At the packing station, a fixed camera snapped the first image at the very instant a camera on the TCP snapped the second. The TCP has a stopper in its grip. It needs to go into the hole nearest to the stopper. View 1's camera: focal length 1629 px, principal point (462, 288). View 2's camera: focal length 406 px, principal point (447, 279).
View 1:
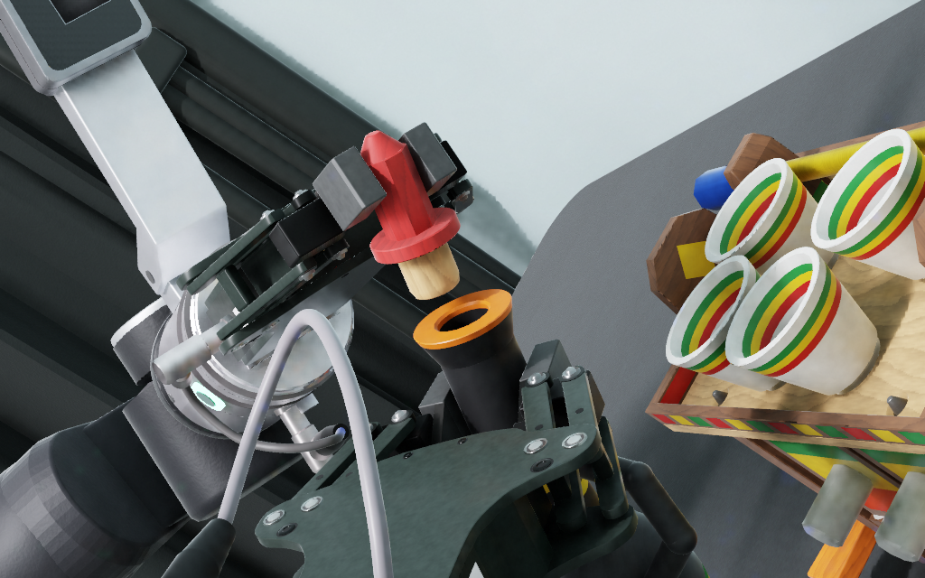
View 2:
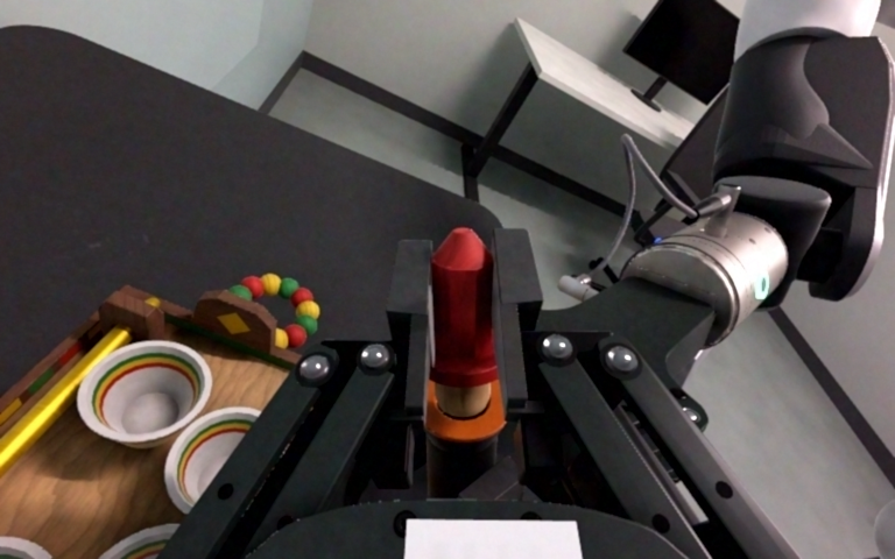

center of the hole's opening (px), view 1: (462, 315)
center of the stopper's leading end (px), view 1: (437, 288)
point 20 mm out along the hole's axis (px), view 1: (432, 249)
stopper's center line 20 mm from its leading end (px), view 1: (409, 221)
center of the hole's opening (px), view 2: (462, 399)
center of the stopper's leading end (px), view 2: (462, 399)
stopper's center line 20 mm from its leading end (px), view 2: (462, 333)
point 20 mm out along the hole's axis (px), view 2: (463, 340)
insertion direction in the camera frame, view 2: [0.00, 0.89, 0.45]
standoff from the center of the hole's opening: 7.1 mm
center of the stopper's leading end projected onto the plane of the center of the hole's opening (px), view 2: (461, 420)
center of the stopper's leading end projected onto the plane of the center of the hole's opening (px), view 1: (447, 311)
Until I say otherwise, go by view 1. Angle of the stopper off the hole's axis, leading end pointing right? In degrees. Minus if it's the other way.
-1
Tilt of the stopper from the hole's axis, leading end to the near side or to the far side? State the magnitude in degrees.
far side, 1°
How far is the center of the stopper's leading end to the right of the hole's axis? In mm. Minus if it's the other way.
-3.0
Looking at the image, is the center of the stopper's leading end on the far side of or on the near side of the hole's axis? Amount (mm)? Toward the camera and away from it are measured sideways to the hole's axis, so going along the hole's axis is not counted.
far side, 7.1 mm
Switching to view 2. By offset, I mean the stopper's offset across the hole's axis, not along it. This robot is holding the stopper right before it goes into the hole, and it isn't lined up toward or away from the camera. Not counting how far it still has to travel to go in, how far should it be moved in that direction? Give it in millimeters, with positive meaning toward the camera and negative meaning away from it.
-7.7 mm
